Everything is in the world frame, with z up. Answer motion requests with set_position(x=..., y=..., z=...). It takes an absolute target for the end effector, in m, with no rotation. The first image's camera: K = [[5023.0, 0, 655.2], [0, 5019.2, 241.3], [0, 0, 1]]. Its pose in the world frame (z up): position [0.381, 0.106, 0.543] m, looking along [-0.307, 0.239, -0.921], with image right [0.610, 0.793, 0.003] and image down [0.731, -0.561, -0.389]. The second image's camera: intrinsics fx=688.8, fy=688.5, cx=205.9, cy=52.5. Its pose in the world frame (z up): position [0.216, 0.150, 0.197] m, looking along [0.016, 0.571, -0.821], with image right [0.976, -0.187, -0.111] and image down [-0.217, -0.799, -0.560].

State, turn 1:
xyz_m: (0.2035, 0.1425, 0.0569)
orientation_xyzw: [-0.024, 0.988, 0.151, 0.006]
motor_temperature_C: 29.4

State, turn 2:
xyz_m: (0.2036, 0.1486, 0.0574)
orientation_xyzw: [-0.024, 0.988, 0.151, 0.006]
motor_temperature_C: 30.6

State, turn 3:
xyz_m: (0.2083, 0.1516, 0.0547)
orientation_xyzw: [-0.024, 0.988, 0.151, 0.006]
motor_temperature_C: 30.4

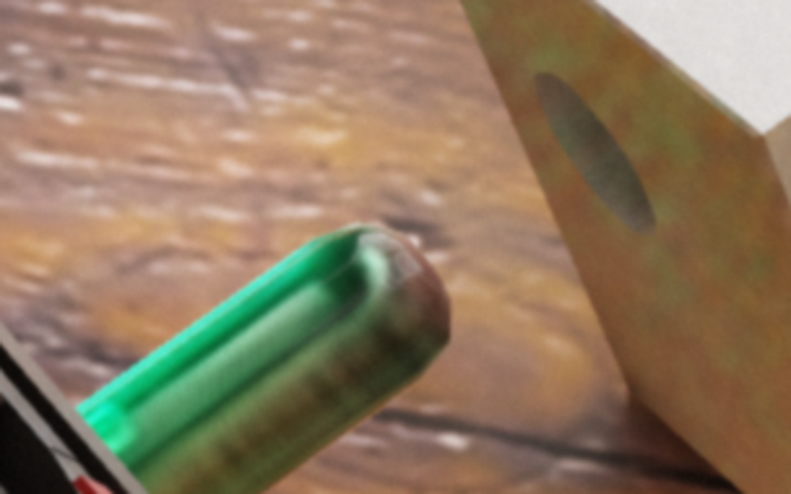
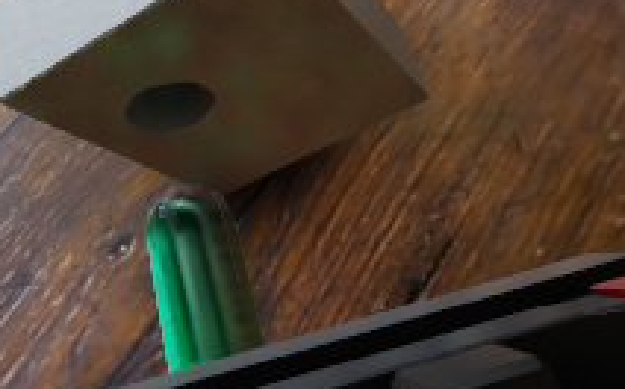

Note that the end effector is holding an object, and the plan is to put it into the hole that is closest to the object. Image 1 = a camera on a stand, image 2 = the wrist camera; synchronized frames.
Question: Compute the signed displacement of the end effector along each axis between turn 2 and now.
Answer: (0.0047, 0.0030, -0.0027)
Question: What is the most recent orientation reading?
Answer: [-0.024, 0.988, 0.151, 0.006]
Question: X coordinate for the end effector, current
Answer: 0.2083
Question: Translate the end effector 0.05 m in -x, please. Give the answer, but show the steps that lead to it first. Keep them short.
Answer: Now at (0.2083, 0.1516, 0.0547)
Move by (-0.0500, 0.0000, 0.0000)
x: 0.2083 - 0.0500 = 0.1583
y: 0.1516 + 0.0000 = 0.1516
z: 0.0547 + 0.0000 = 0.0547
Answer: set_position(x=0.1583, y=0.1516, z=0.0547)
